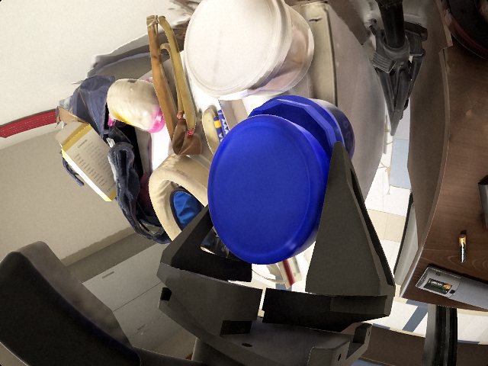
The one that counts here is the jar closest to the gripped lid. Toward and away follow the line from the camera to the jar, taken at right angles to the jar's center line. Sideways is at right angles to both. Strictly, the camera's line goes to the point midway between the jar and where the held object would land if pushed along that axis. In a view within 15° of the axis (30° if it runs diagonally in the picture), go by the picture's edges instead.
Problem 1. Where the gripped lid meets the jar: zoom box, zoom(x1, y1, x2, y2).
zoom(170, 10, 460, 300)
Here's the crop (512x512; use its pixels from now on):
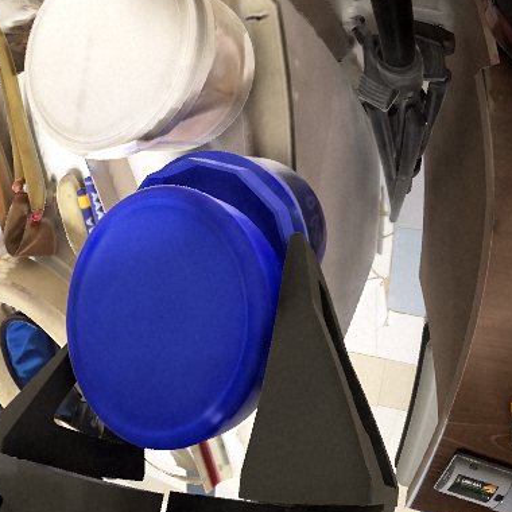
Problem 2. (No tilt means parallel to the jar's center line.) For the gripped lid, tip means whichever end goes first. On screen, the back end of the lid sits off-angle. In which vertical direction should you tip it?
Down
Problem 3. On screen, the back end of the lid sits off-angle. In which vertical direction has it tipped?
Up
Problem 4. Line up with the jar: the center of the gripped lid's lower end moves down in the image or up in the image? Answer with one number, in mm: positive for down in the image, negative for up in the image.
-13.6
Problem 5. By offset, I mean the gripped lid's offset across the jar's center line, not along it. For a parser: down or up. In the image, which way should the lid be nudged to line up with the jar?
up
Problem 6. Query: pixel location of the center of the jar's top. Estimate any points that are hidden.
[194, 259]
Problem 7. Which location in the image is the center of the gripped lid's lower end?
[173, 318]
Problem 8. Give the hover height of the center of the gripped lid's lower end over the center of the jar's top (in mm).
21.6
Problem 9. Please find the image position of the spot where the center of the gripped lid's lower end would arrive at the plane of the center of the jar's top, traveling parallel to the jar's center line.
[206, 297]
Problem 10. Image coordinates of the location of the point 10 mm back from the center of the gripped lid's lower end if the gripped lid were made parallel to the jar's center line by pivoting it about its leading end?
[154, 330]
